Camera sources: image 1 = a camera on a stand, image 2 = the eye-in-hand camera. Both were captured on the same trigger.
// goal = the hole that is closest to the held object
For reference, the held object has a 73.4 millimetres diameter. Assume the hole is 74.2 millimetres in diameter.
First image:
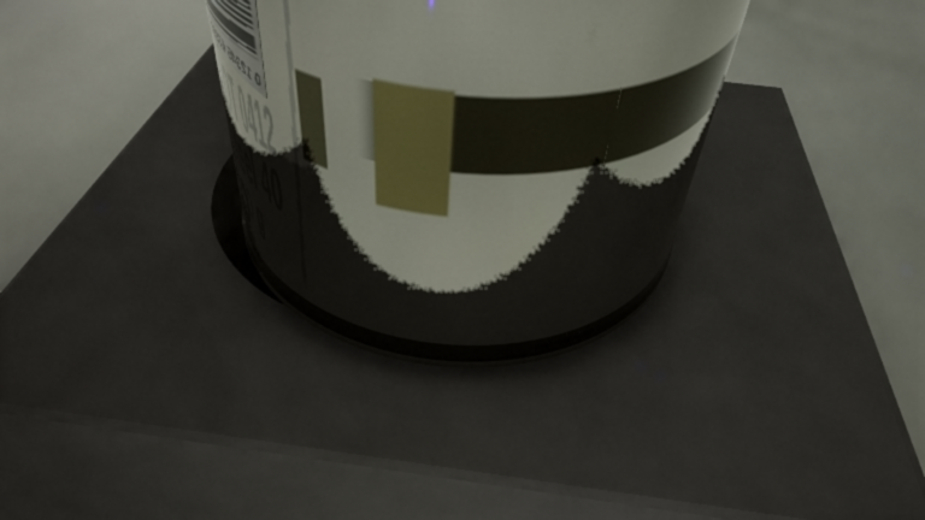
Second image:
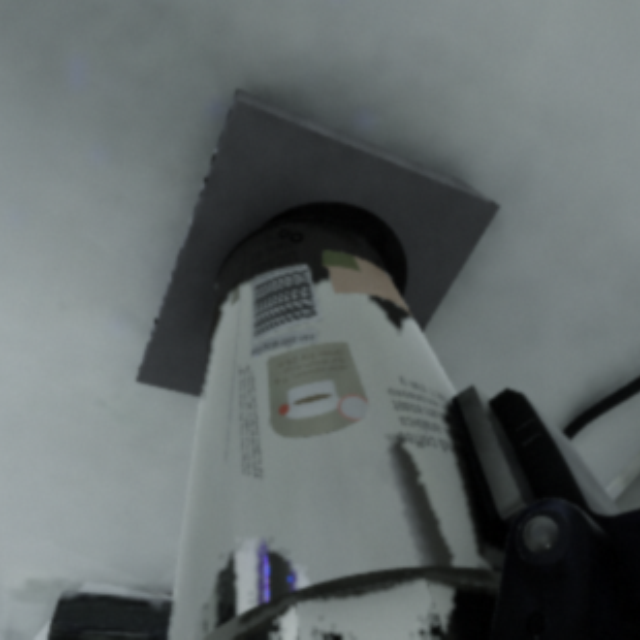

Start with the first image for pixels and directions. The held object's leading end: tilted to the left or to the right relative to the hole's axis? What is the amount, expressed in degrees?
left, 1 deg
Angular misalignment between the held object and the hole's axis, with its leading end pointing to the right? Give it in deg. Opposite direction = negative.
-1
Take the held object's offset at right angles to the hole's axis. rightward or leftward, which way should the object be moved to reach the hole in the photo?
leftward
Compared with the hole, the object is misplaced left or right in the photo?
Right
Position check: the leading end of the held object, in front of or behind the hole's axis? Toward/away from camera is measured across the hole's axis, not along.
in front
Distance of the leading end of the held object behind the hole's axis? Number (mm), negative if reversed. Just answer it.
-6.9
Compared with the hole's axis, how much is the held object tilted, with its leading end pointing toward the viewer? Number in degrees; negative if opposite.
-1
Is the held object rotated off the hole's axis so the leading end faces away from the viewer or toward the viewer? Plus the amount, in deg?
away, 1 deg
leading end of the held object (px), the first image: (459, 204)
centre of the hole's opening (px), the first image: (421, 186)
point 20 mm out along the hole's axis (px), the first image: (423, 89)
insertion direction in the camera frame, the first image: [-0.05, 0.74, 0.67]
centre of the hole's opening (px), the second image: (321, 284)
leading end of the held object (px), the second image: (301, 297)
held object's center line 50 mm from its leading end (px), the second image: (318, 383)
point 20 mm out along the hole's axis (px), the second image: (329, 311)
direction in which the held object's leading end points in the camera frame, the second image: [-0.08, -0.40, 0.91]
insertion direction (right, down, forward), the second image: [-0.09, -0.40, 0.91]
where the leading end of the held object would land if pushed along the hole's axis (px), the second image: (301, 295)
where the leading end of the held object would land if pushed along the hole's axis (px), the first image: (459, 211)
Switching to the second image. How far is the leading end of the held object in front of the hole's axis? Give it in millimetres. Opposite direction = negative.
-2.8
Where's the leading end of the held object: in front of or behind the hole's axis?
behind
